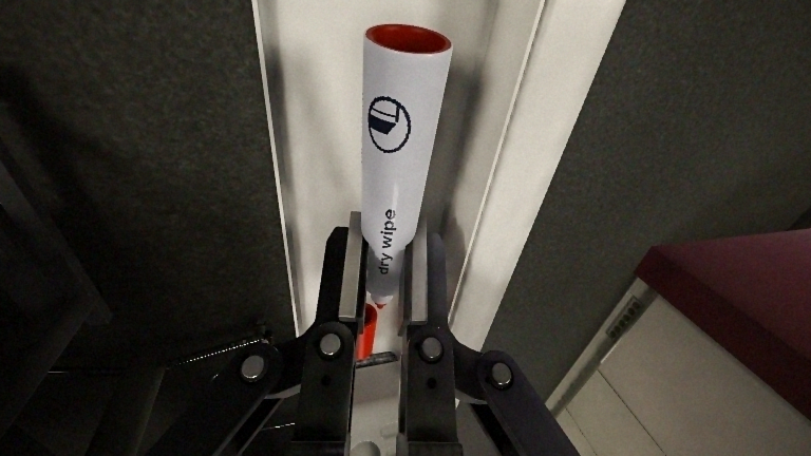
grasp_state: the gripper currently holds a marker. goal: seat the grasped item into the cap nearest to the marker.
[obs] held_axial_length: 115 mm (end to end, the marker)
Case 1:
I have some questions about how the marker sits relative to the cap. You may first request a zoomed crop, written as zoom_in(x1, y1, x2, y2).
zoom_in(330, 240, 440, 350)
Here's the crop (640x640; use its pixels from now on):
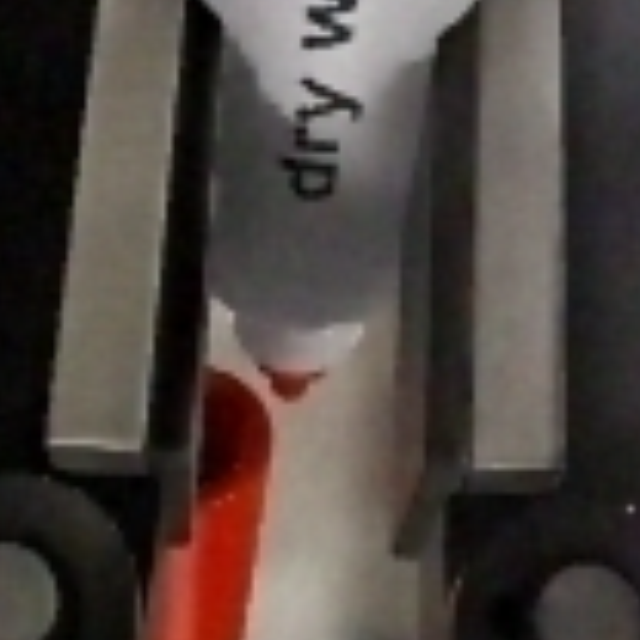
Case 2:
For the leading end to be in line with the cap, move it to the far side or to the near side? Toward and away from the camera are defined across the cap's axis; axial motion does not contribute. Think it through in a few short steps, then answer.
Leading end at [288, 396], cap at [178, 431]
Gap along the axis ≈ 7.1 mm
Pushed straight in, it lands at [284, 452]
Its miss has a component of 19.6 px to the near side
Scale that way ≈ 9.54 px/mm
Offset = 19.6 / 9.54 = 2.1 mm
Final answer: far side
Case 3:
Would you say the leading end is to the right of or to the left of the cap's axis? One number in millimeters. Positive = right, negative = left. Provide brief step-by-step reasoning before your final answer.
Leading end at [288, 396], cap at [178, 431]
Gap along the axis ≈ 7.1 mm
Pushed straight in, it lands at [284, 452]
Its miss has a component of 106.5 px right
Scale that way ≈ 12.02 px/mm
Offset = 106.5 / 12.02 = 8.9 mm
Final answer: 8.9
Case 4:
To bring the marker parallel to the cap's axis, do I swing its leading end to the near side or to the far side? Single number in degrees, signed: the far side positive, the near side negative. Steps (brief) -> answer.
If it were straight, the marker would be seen about 41° from end-on
It's seen about 28° from end-on
Its rear end leans 41 - 28 = 13° to the near side, so its leading end points to the far side
Final answer: -13
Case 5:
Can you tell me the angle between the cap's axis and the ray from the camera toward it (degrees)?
40
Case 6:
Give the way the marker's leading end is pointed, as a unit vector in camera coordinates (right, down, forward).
[-0.11, 0.67, 0.73]
